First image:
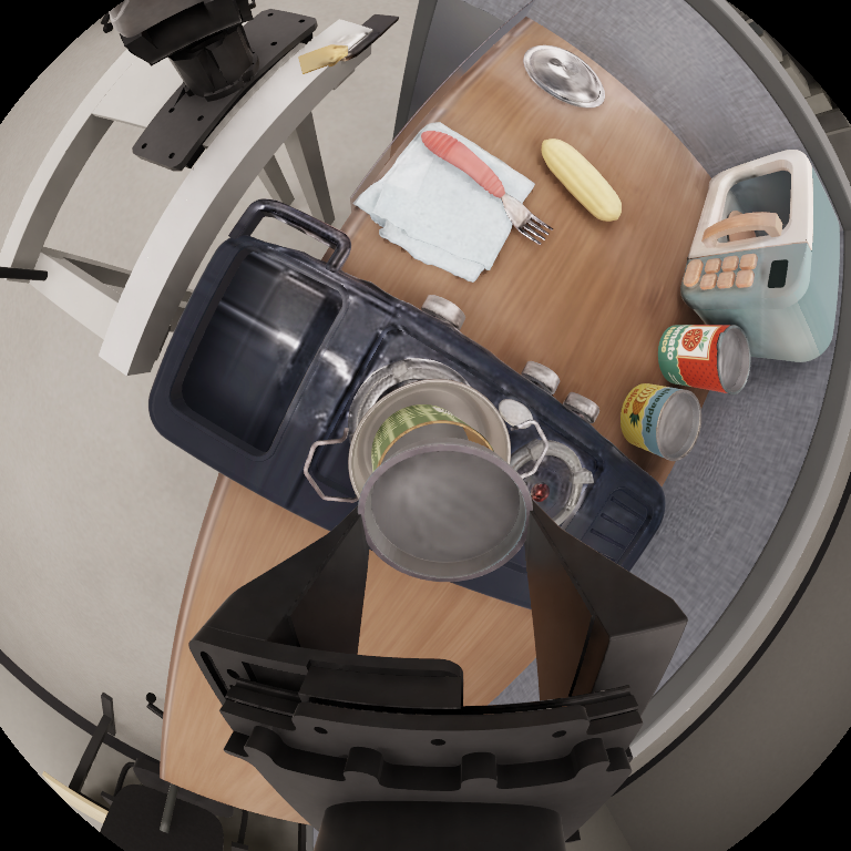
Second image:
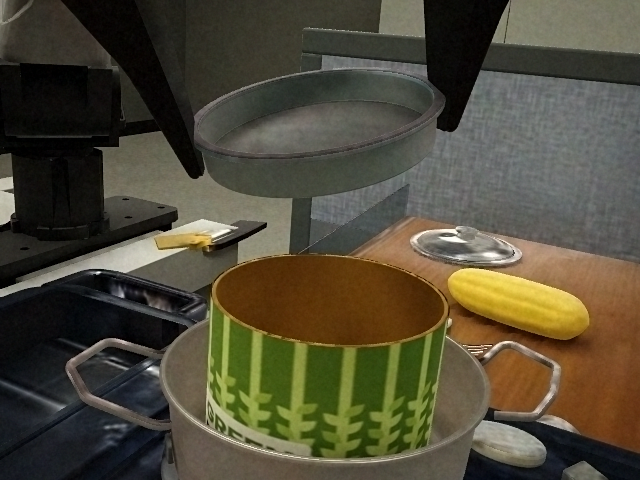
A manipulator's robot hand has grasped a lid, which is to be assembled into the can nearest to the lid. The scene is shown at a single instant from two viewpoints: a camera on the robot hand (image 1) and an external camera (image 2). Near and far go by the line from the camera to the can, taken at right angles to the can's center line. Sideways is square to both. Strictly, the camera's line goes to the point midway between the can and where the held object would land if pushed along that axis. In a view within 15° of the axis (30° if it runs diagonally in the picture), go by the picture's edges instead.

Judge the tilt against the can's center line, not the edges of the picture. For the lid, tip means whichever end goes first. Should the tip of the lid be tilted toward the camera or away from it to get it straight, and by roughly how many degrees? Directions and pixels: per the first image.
Away from the camera, 4.7°

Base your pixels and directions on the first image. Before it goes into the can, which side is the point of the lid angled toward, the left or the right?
It's angled toward the right.

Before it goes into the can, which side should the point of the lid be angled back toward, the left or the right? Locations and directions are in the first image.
It should be angled back toward the left.

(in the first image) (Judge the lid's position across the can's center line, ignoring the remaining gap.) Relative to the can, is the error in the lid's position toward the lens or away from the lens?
Toward the lens

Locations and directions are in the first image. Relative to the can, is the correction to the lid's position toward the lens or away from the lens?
Away from the lens

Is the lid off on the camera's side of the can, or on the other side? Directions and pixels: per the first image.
the camera's side

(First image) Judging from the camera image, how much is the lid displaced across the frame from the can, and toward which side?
2.1 mm toward the left

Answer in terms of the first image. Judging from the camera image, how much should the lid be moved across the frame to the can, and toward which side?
2.1 mm toward the right

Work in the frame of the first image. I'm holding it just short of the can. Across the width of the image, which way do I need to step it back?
To the right.
